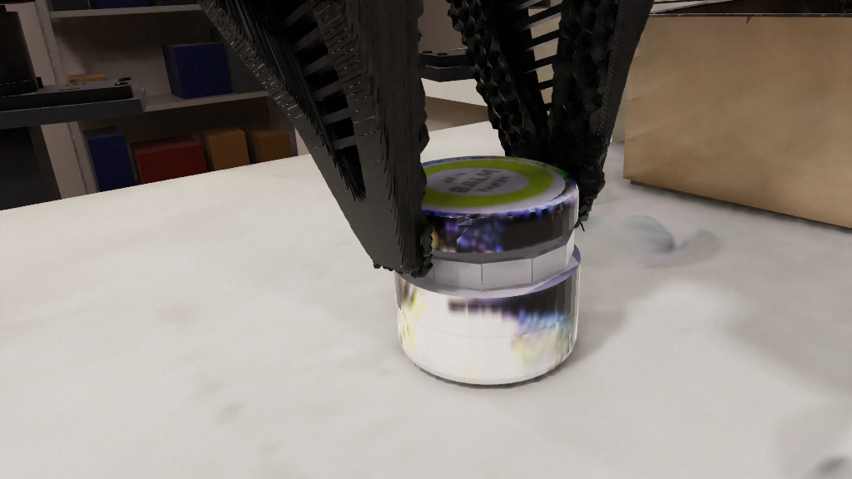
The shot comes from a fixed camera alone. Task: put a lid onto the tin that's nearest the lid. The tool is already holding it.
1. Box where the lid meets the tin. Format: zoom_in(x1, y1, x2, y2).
zoom_in(330, 70, 650, 390)
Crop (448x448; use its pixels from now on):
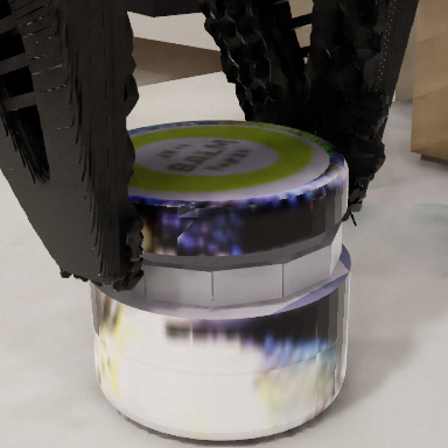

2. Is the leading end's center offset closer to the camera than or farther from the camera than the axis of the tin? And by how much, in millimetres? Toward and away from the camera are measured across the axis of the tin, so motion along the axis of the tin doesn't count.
farther, 2.1 mm

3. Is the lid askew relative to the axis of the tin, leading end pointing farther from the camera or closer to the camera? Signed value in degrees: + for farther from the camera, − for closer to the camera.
0.9
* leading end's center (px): (206, 200)
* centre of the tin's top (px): (216, 221)
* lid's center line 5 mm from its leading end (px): (206, 168)
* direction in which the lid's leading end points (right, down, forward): [0.05, 0.92, 0.38]
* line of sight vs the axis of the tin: 69.4°
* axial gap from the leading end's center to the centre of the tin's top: 2.5 mm
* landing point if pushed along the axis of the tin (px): (207, 216)
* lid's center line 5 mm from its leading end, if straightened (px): (205, 167)
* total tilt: 1.1°
